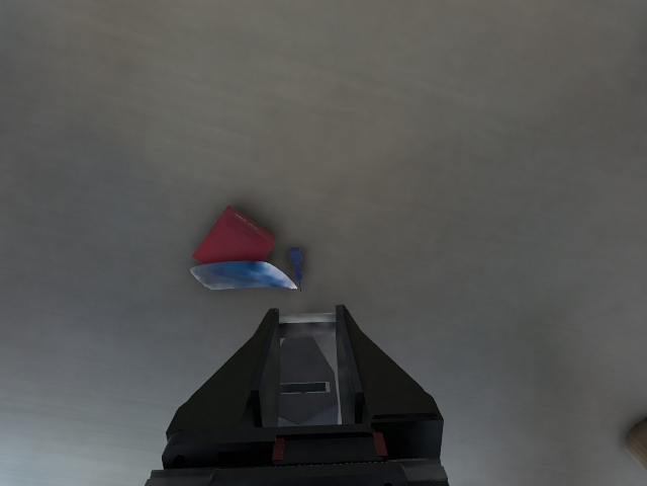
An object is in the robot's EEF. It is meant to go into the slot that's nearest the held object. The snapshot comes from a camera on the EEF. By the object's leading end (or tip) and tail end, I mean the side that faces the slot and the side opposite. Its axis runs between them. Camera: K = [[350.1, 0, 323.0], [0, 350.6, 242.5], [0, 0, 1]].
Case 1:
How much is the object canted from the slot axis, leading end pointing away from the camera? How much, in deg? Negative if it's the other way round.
+14
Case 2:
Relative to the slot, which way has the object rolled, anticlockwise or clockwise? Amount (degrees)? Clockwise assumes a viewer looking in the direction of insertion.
Clockwise, 1°
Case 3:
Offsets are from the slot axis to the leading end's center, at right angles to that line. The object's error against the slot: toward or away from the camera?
Toward
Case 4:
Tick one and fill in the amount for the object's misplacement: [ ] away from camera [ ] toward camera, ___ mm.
Toward camera, 4.8 mm
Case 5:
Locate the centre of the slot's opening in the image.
[298, 387]
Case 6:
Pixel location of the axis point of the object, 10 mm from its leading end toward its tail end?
[308, 319]
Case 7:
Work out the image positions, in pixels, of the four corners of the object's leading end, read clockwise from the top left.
[280, 329], [337, 327], [338, 336], [280, 338]
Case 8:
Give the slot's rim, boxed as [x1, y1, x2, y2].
[271, 382, 326, 393]
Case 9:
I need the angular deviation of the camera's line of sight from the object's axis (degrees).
41°
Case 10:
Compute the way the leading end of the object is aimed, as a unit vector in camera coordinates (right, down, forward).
[-0.01, 0.82, 0.57]
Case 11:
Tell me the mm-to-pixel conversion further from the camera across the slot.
1.3
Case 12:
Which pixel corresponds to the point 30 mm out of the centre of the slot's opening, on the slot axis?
[298, 344]
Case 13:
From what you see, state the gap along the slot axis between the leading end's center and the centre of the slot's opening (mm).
41.0 mm
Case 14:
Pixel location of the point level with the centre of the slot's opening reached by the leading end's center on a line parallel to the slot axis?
[309, 393]
